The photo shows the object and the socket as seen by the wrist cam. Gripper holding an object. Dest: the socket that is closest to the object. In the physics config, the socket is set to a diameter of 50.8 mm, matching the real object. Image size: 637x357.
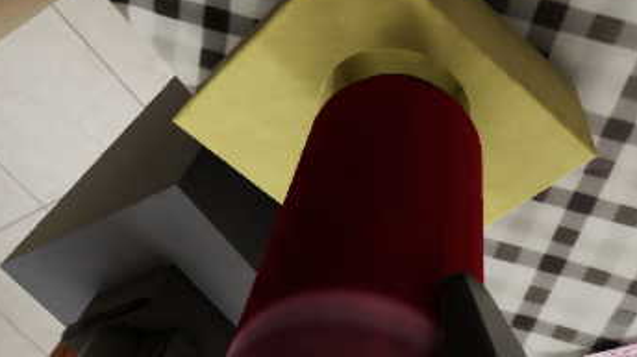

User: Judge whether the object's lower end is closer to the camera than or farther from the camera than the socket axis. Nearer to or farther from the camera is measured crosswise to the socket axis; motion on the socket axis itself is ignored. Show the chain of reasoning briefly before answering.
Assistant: Leading end at (396, 140), socket at (393, 114)
Gap along the axis ≈ 13.8 mm
Pushed straight in, it lands at (402, 110)
Its miss has a component of 5.8 px closer to the camera
Scale that way ≈ 2.47 px/mm
Offset = 5.8 / 2.47 = 2.3 mm
Final answer: Closer
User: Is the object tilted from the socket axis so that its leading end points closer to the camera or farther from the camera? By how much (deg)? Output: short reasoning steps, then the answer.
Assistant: Leading end at (396, 140)
50 mm back along its center line: (372, 279)
If it were straight, that would be at (366, 304)
The difference has a component of 23.9 px closer to the camera
At about 3.24 px/mm, that's 23.9 / 3.24 = 7.4 mm
Its rear end leans asin(7.4 / 50) = 9° that way, so its leading end points farther from the camera
Final answer: Farther, 9°
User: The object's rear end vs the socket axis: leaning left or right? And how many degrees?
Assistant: 0°
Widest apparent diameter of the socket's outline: 155 px
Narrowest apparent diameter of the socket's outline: 125 px
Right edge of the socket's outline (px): (469, 130)
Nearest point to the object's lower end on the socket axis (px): (387, 144)
